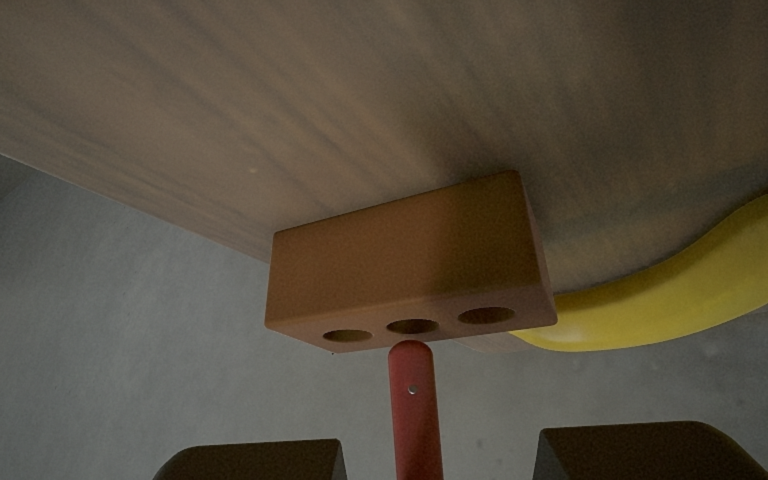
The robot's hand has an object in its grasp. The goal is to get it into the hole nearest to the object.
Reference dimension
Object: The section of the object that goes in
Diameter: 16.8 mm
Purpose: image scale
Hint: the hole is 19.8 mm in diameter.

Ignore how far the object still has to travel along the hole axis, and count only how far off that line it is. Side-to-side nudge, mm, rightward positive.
1.8 mm
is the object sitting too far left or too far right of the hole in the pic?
too far left
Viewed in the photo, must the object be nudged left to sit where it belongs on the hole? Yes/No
No
